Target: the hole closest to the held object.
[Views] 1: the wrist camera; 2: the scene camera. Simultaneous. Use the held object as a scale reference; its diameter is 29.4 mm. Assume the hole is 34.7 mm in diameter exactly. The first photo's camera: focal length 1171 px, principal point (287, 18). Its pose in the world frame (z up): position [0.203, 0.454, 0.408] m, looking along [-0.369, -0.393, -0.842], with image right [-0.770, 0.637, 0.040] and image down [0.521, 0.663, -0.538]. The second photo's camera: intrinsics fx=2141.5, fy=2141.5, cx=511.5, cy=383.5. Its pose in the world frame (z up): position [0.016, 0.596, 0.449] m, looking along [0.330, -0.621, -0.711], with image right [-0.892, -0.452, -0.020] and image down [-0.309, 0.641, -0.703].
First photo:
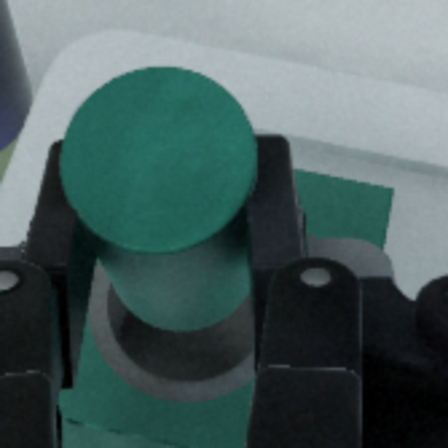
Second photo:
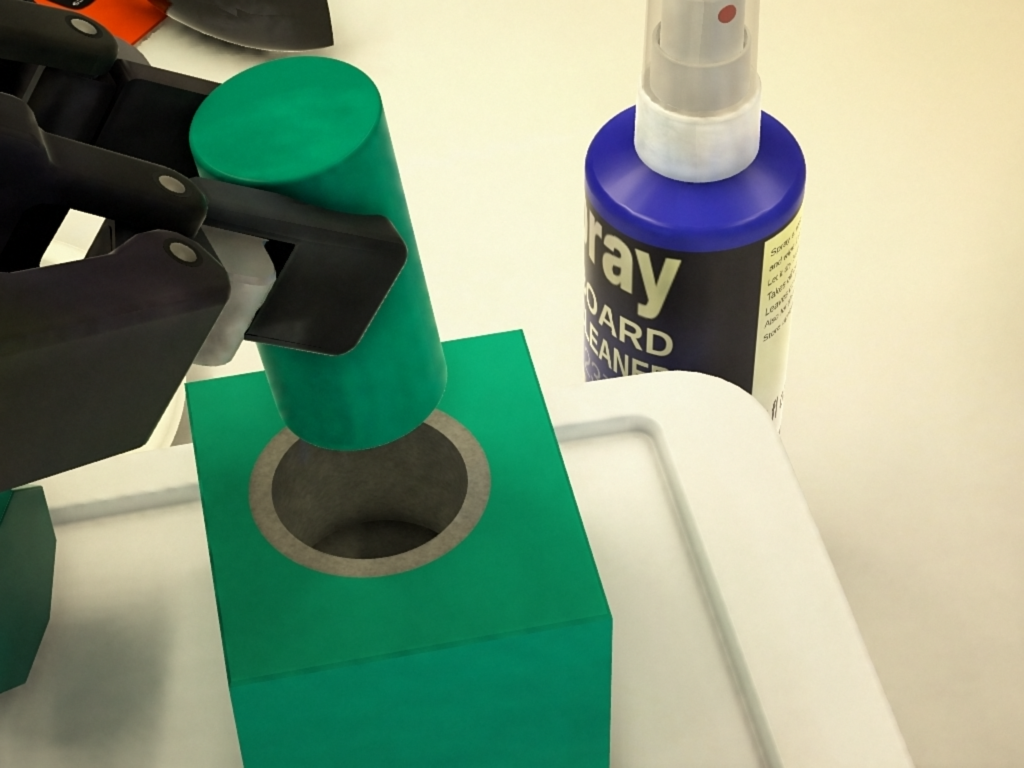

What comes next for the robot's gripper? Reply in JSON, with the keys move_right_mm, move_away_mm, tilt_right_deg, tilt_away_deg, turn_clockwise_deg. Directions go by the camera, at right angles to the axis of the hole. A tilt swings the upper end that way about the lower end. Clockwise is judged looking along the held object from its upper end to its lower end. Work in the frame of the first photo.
{"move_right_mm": 0.3, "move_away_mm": -0.5, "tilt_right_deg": 2, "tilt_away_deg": 7, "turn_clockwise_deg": 0}
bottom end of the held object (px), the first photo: (184, 255)
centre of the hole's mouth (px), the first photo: (189, 298)
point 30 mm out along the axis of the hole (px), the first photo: (185, 245)
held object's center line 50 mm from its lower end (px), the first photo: (164, 176)
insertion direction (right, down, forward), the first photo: [-0.04, 0.54, 0.84]
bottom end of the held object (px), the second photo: (362, 387)
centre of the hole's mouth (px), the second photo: (369, 483)
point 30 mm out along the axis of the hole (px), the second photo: (357, 363)
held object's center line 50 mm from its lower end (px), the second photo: (298, 165)
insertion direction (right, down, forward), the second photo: [0.02, 0.70, 0.71]
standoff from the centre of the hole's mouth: 23.8 mm
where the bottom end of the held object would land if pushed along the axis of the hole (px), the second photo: (371, 481)
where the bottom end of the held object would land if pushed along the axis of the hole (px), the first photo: (188, 296)
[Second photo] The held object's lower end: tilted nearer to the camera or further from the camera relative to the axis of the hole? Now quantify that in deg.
further, 1 degree
